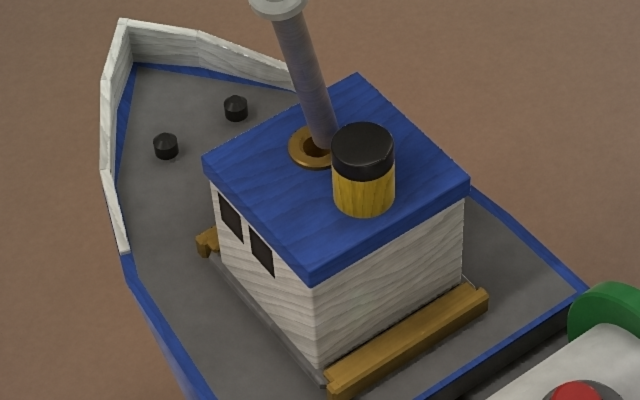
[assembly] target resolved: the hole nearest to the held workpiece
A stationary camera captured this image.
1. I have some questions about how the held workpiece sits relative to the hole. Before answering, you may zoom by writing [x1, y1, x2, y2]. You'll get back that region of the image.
[240, 60, 390, 210]
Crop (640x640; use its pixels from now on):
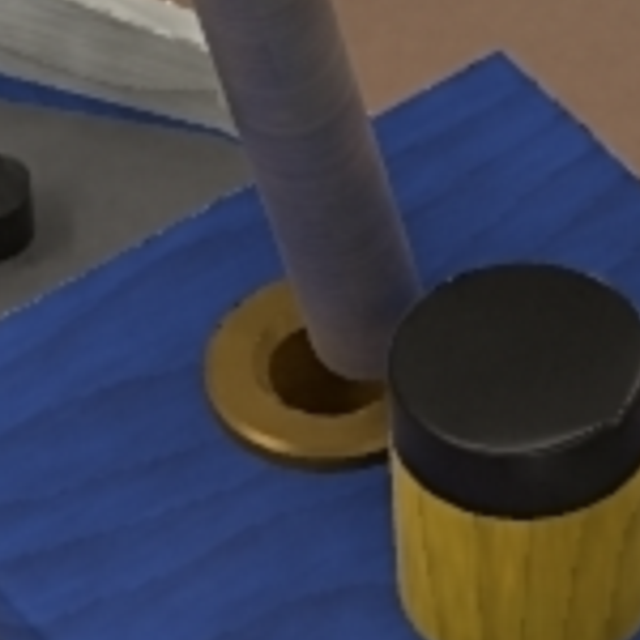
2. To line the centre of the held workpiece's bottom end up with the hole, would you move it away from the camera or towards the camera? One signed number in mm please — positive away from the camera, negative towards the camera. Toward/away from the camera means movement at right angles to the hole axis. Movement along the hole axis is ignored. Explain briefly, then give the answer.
Lower end at [375, 340], hole at [331, 358]
Gap along the axis ≈ 3.4 mm
Pushed straight in, it lands at [377, 375]
Its miss has a component of 20.4 px towards the camera
Scale that way ≈ 11.04 px/mm
Offset = 20.4 / 11.04 = 1.8 mm
So: +1.8
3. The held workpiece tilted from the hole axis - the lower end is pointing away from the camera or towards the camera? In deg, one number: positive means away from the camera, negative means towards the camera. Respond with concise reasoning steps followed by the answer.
Lower end at [375, 340]
30 mm back along its center line: [297, 108]
If it were straight, that would be at [355, 10]
The difference has a component of 80.6 px towards the camera
At about 11.3 px/mm, that's 80.6 / 11.3 = 7.1 mm
Its top leans asin(7.1 / 30) = 14° that way, so its lower end points away from the camera
So: +14
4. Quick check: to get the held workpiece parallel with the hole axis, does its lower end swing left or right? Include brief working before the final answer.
Lower end at [375, 340]
30 mm back along its center line: [297, 108]
If it were straight, that would be at [355, 10]
The difference has a component of 63.5 px left
At about 16.13 px/mm, that's 63.5 / 16.13 = 3.9 mm
Its top leans asin(3.9 / 30) = 7° that way, so its lower end points right
So: left
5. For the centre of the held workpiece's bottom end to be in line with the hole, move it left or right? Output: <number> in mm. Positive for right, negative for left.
-3.0
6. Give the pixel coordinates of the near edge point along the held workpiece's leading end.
[380, 388]
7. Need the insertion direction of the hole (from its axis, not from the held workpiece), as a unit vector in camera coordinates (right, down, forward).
[0.04, 0.65, 0.76]
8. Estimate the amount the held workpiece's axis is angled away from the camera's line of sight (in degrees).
30 deg
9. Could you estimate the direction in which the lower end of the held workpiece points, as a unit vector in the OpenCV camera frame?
[0.16, 0.44, 0.88]
